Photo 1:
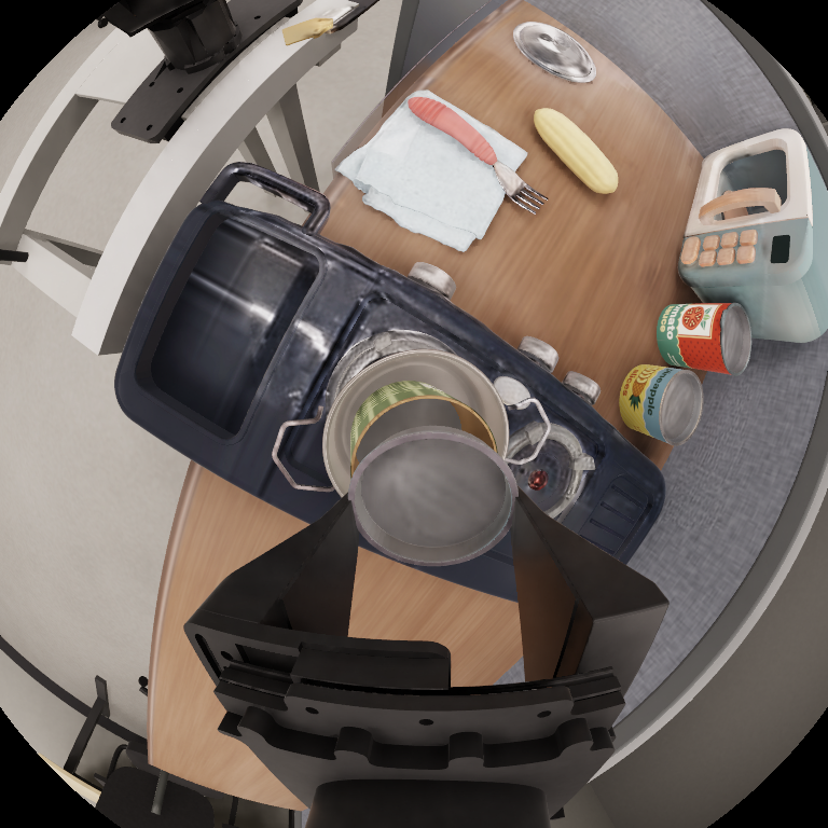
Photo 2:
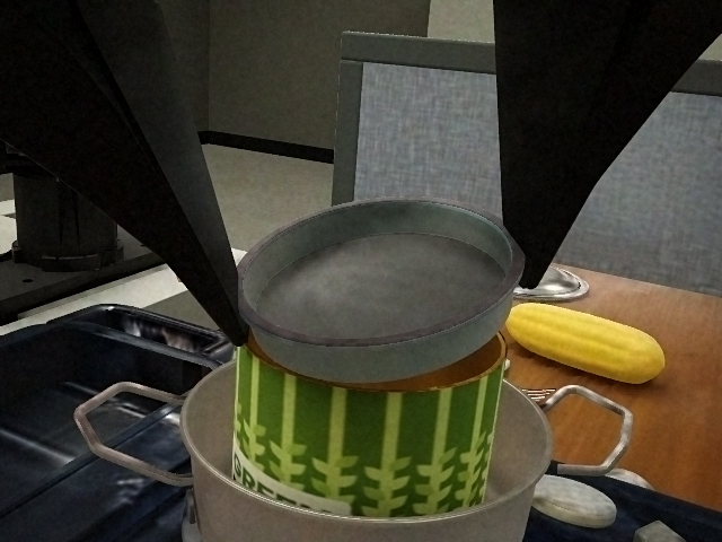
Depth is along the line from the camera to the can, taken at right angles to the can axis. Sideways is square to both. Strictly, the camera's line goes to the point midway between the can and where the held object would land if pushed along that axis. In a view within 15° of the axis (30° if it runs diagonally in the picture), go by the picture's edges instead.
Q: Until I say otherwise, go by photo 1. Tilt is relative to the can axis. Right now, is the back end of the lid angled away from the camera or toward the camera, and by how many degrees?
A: Away from the camera, 5 degrees
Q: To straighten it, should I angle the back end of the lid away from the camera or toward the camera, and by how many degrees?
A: Toward the camera, 5 degrees
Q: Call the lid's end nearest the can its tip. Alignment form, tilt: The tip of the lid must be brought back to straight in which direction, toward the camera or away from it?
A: The tip must be brought back 5° away from the camera.
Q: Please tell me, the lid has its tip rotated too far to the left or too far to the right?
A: Too far to the right.
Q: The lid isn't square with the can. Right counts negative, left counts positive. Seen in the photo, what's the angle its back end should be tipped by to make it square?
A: -16°
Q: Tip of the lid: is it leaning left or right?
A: Right.
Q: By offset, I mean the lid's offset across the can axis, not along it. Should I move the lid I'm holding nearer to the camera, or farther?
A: I should move it nearer.
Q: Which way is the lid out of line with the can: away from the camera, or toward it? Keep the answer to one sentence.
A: It is out of line away from the camera.
